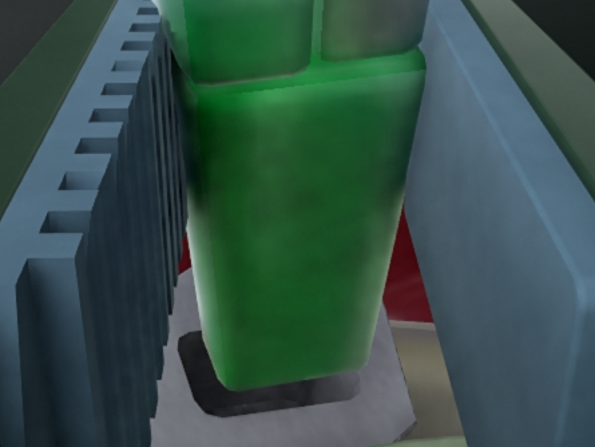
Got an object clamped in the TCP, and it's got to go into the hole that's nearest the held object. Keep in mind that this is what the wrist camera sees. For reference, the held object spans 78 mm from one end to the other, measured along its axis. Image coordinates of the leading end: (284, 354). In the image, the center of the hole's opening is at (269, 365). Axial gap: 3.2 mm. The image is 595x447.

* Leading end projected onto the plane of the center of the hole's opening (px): (281, 362)
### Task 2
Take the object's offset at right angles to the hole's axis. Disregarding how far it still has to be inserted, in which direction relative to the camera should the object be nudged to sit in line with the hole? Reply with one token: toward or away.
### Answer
toward
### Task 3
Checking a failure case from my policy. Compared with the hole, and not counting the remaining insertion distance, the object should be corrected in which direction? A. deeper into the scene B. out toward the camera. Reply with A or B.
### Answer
B
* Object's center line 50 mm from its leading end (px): (298, 149)
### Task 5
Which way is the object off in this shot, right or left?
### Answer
It's off to the right.
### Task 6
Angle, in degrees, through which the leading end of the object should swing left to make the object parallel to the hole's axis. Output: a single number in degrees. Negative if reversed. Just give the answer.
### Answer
+6
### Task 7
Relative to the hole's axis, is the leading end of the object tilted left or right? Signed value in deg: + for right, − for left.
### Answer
+6
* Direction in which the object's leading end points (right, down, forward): [-0.03, 0.59, 0.81]
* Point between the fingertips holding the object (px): (291, 106)
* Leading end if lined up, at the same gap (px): (271, 356)
